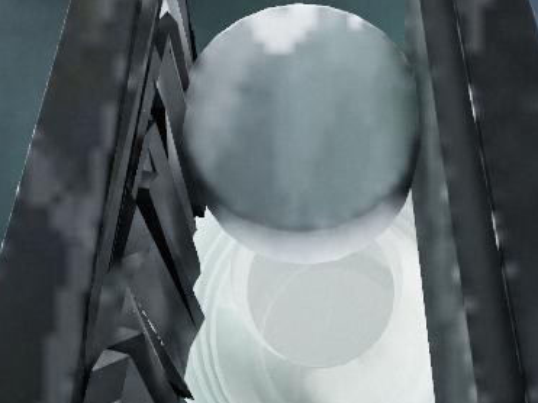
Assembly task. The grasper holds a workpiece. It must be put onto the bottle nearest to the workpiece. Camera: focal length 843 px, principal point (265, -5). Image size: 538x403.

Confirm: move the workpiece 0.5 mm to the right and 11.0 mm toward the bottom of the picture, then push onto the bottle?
Not yet. Swing the workpiece's top 7° toward the bottom of the picture, pivoting on its leading end. Then make that move, and push it straight on.
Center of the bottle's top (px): (316, 271)
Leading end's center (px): (304, 155)
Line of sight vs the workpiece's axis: 20°
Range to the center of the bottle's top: 11.3 cm
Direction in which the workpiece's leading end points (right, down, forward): [0.08, 0.51, 0.86]
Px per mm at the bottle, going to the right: 7.9
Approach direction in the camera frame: [0.09, 0.41, 0.91]
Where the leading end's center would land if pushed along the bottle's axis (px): (310, 185)
